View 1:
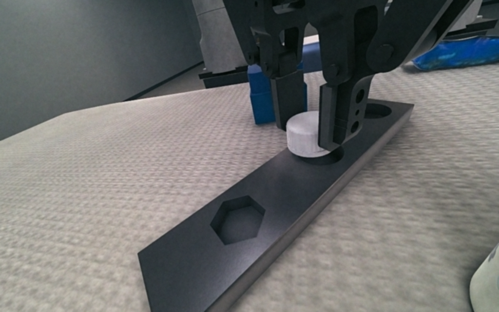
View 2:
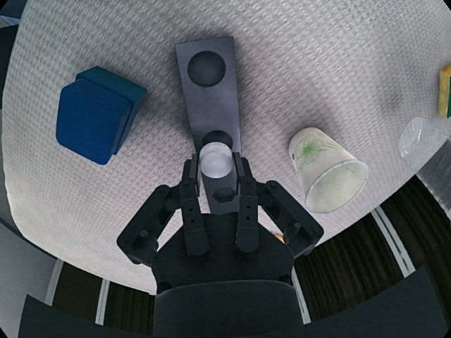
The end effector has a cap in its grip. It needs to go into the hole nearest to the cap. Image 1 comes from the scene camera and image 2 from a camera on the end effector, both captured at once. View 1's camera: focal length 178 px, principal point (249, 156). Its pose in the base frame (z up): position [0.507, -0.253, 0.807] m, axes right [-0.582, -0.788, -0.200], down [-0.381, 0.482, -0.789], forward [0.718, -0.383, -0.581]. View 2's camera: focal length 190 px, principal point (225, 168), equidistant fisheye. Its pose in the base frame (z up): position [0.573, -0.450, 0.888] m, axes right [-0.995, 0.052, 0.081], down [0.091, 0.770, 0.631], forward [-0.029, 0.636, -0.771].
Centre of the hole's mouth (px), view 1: (319, 151)
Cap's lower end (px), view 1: (310, 143)
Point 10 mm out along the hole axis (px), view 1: (319, 139)
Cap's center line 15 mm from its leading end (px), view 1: (310, 124)
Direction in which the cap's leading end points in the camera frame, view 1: [0.21, 0.79, 0.57]
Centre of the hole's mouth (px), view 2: (217, 144)
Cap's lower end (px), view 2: (215, 155)
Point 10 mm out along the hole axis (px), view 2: (217, 149)
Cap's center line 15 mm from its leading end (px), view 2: (216, 164)
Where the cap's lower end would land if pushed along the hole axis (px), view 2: (215, 150)
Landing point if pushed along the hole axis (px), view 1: (310, 154)
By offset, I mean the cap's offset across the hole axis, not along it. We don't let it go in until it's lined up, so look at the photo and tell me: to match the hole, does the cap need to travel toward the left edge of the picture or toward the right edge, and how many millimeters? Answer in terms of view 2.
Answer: Toward the right edge, 2 mm
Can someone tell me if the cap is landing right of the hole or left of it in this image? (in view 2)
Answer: It's landing left of it.
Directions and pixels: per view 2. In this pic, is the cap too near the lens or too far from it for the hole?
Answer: Too far
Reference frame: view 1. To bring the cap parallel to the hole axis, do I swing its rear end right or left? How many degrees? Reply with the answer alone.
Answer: Right, 1°
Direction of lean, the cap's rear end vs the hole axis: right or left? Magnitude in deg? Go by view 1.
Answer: Left, 1°
